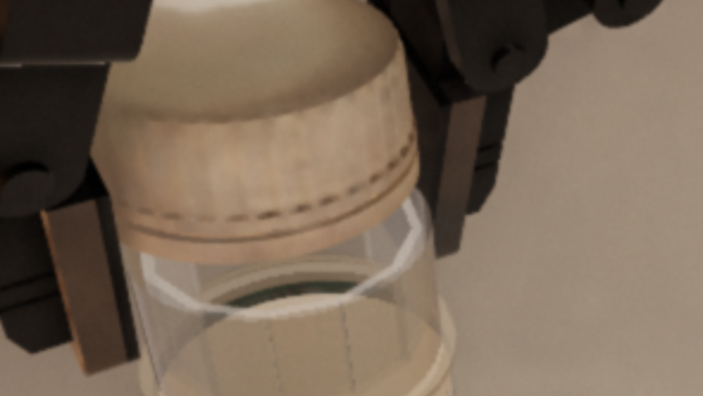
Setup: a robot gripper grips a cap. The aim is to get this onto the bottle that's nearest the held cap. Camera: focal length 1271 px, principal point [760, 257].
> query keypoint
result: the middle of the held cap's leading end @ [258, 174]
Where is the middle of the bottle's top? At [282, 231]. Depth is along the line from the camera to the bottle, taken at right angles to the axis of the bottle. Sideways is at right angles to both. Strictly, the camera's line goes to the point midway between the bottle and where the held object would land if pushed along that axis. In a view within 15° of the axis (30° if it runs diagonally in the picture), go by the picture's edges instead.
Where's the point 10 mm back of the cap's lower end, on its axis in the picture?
[246, 108]

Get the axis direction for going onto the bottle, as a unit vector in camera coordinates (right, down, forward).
[-0.08, 0.80, 0.59]

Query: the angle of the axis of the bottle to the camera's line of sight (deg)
55

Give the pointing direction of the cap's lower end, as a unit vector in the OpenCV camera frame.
[-0.07, 0.81, 0.58]

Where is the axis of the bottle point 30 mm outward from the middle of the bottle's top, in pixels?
[247, 26]

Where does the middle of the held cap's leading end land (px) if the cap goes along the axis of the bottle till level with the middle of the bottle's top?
[265, 213]

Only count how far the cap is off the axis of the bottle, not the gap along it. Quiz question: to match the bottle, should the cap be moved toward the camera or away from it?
Toward it

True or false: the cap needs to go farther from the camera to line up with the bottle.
False

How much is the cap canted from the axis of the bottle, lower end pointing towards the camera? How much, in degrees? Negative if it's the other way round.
1

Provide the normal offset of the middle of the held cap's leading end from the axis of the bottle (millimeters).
5.1
